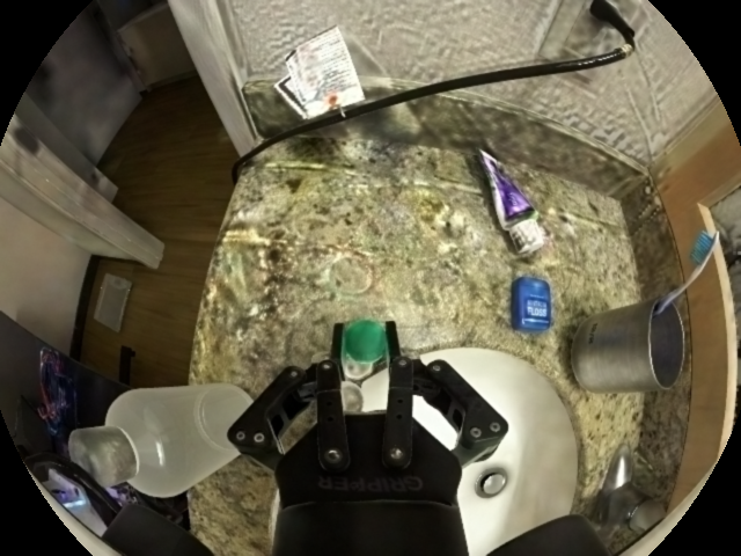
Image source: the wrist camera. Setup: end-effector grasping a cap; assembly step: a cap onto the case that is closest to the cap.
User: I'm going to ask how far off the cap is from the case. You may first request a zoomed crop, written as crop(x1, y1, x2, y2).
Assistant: crop(310, 300, 430, 420)
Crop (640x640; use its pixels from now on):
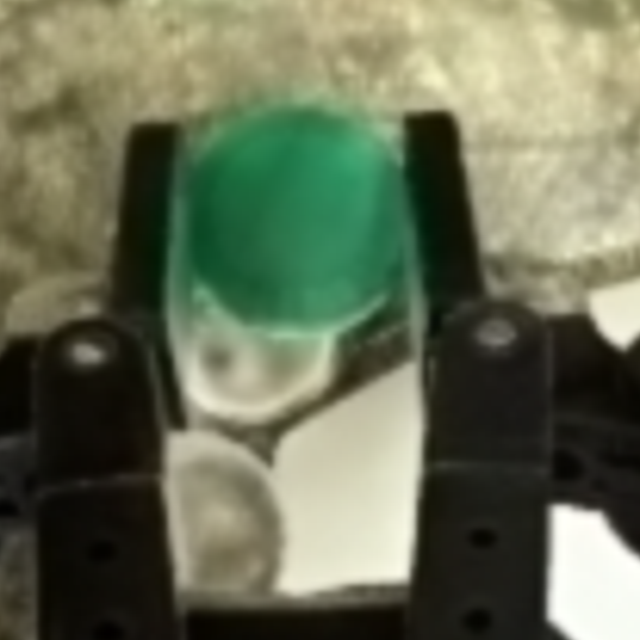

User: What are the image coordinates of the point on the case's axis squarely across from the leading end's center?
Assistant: (248, 336)

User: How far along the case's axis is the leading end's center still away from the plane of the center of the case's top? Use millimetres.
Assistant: Hard to tell when looking along the axis: probably 9 to 32 mm. A look from the side would help.

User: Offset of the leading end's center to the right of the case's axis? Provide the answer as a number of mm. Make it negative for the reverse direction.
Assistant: +6.3

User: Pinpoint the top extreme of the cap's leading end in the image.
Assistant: (296, 115)

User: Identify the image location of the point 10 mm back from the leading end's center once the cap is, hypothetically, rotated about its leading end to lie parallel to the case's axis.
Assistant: (296, 221)

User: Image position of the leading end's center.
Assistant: (296, 226)

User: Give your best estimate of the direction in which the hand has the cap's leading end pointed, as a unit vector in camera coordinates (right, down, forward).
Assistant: [-0.01, 0.43, 0.90]

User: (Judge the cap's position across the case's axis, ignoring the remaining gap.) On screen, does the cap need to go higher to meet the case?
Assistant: No

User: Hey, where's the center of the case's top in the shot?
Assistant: (252, 334)

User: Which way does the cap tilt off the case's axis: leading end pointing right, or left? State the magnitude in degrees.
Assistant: 1° right

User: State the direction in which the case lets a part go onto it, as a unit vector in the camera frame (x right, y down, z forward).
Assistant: [-0.02, 0.30, 0.95]

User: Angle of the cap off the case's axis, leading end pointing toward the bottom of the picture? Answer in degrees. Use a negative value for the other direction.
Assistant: +8

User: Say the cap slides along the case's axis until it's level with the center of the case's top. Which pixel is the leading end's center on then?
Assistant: (295, 234)
